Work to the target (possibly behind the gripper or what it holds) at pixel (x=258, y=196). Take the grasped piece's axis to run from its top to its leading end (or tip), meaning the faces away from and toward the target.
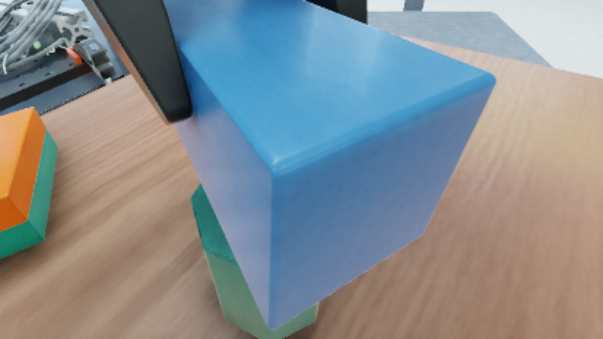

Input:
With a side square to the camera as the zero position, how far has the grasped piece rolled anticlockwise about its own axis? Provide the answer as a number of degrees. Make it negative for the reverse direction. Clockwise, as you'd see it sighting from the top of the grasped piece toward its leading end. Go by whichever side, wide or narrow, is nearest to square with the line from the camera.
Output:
28
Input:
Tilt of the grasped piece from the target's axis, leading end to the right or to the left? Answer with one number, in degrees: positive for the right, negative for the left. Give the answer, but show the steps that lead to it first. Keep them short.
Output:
Leading end at (254,145)
20 mm back along its center line: (252,66)
If it were straight, that would be at (245,67)
The difference has a component of 7.1 px to the right
At about 5.42 px/mm, that's 7.1 / 5.42 = 1.3 mm
Its top leans asin(1.3 / 20) = 4° that way, so its leading end points to the left
Answer: -4
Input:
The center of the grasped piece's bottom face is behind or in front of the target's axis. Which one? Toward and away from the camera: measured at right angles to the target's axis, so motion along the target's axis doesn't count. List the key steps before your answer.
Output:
Leading end at (254,145), target at (258,196)
Gap along the axis ≈ 21.1 mm
Pushed straight on, it lands at (260,204)
Its miss has a component of 9.0 px toward the viewer
Scale that way ≈ 3.4 px/mm
Offset = 9.0 / 3.4 = 2.6 mm
Answer: in front
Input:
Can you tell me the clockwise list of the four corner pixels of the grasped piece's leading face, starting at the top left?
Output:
(160,96), (247,71), (424,236), (270,335)
